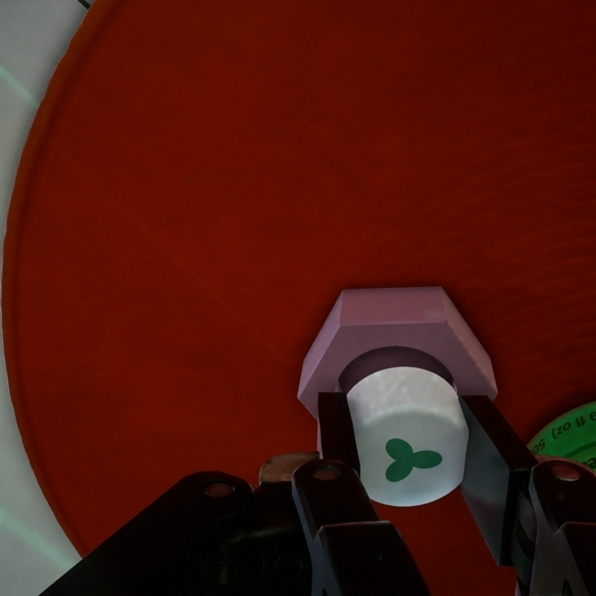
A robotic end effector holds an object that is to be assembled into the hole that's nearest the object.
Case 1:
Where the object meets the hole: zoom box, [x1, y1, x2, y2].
[290, 270, 540, 520]
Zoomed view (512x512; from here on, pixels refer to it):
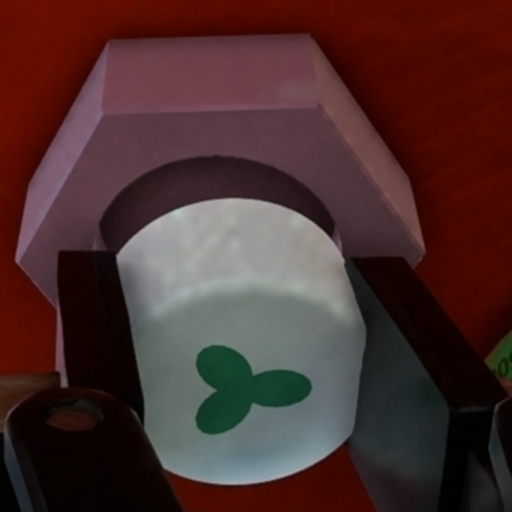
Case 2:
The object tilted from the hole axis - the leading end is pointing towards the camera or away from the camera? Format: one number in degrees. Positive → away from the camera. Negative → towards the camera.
+1
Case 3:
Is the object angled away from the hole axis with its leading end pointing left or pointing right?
Left
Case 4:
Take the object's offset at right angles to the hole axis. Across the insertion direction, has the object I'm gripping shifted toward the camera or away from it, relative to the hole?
It has shifted toward the camera.
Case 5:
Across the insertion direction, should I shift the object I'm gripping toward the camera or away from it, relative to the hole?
I should shift it away from the camera.
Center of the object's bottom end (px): x=223, y=299
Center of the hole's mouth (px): x=216, y=259
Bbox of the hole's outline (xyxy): [92, 155, 342, 355]
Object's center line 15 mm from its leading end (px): x=242, y=381
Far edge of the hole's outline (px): x=218, y=355
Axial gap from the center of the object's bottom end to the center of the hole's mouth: 12.0 mm
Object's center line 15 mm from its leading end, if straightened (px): x=225, y=383
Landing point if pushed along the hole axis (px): x=222, y=240
